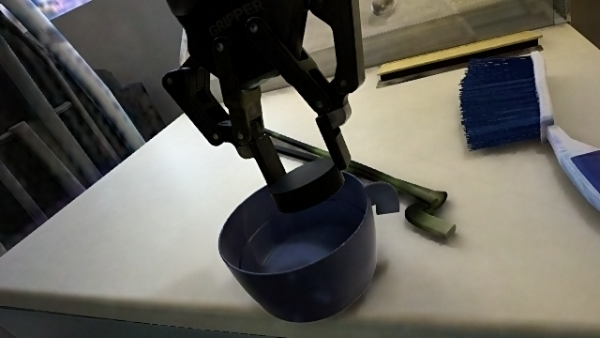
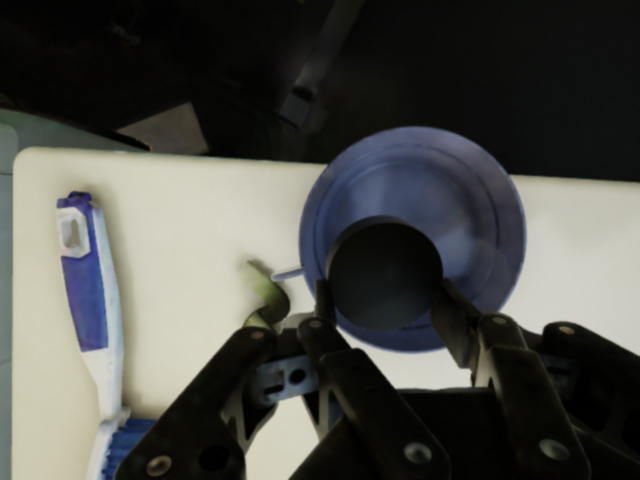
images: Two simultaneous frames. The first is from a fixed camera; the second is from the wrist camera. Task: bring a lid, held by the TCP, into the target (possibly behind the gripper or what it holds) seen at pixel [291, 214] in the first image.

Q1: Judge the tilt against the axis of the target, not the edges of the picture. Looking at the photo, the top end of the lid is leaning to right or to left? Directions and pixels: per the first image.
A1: left
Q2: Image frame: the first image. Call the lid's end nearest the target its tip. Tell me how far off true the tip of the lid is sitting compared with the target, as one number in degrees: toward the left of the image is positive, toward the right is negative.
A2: -3.9°
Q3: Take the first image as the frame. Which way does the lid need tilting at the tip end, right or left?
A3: Left
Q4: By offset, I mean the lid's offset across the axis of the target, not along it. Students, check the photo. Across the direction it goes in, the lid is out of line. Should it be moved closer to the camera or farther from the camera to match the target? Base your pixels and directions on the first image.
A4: Closer
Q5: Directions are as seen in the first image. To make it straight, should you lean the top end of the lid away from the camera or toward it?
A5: toward
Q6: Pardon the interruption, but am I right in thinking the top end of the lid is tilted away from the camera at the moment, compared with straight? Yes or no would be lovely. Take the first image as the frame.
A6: Yes
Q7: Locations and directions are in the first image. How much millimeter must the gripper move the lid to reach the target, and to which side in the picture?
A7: 17.2 mm to the left
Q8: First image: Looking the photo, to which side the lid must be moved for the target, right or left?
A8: Left
